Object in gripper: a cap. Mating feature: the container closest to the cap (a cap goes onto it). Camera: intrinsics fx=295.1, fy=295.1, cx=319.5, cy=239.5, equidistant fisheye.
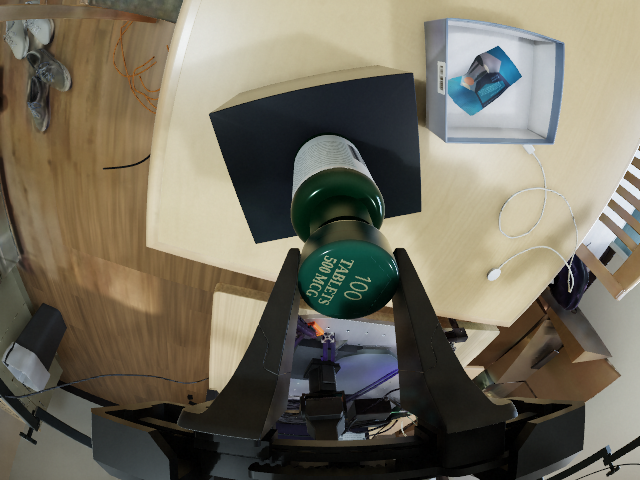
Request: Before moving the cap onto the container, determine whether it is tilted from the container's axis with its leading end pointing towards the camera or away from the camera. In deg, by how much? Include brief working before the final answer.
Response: If it were straight, the cap would be seen about 40° from end-on
It's seen about 36° from end-on
Its back end leans 40 - 36 = 4° towards the camera, so its leading end points away from the camera
Final answer: 4° away
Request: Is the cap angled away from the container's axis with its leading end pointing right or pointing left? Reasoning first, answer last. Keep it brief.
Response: Leading end at (346, 259)
10 mm back along its center line: (347, 274)
If it were straight, that would be at (349, 275)
The difference has a component of 1.6 px left
At about 2.47 px/mm, that's 1.6 / 2.47 = 0.6 mm
Its back end leans asin(0.6 / 10) = 3° that way, so its leading end points right
Final answer: right
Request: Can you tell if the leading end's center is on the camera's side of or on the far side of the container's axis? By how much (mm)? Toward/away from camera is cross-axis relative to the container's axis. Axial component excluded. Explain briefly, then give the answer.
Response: Leading end at (346, 259), container at (344, 244)
Gap along the axis ≈ 10.4 mm
Pushed straight on, it lands at (343, 245)
Its miss has a component of 0.5 px away from the camera
Scale that way ≈ 1.73 px/mm
Offset = 0.5 / 1.73 = 0.3 mm
Final answer: 0.3 mm to the far side
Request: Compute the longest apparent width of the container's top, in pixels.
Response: 67
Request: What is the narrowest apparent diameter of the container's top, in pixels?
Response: 54
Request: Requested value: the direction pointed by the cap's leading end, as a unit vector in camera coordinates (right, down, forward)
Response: [0.03, -0.53, 0.85]
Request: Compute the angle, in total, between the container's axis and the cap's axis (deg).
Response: 6
